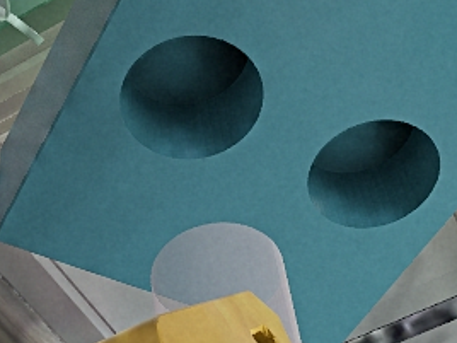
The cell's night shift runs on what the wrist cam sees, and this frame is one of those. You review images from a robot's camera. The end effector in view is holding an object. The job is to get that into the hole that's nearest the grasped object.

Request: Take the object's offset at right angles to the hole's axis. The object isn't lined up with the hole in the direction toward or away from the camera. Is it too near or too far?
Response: Too far

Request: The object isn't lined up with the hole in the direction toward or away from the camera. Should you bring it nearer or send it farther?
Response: Nearer
